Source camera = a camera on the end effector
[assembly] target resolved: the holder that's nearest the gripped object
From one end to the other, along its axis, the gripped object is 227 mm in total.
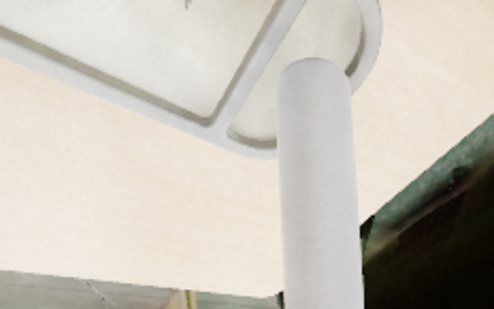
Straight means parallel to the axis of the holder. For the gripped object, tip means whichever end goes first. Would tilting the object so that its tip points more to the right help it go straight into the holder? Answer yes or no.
no
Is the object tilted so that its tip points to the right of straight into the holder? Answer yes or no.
yes
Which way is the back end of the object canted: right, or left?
It's canted left.
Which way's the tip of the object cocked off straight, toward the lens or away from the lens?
Toward
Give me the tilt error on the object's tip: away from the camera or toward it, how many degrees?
Toward the camera, 9.4°
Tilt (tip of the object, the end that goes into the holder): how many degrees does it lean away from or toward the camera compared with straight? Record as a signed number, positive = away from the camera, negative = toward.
-9.4°
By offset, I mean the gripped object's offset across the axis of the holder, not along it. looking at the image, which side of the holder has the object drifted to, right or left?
right
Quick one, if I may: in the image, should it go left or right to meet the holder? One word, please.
left
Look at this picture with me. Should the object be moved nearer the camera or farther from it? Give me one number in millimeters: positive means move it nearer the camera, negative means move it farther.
-11.8 mm
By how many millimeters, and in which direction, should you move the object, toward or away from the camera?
11.8 mm away from the camera
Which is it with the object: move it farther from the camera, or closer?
Move it farther from the camera, 11.8 mm.
